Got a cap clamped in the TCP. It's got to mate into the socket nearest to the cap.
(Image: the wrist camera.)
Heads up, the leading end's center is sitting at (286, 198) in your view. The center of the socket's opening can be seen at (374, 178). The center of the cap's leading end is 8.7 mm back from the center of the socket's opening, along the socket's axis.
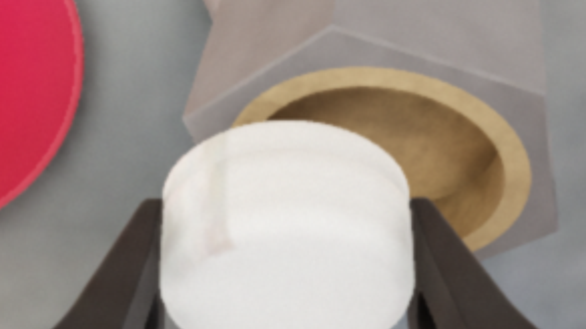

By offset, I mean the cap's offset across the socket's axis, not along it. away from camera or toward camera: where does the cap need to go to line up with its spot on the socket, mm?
away from camera, 1.6 mm

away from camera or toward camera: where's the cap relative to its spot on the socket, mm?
toward camera, 1.6 mm

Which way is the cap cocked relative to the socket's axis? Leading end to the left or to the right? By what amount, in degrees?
Left, 9.2°

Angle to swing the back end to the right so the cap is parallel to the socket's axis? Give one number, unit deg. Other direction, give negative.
-9.2

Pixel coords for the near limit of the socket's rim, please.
(391, 88)

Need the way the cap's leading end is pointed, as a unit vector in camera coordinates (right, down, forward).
[-0.02, -0.69, 0.73]

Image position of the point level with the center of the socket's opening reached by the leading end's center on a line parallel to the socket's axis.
(293, 160)
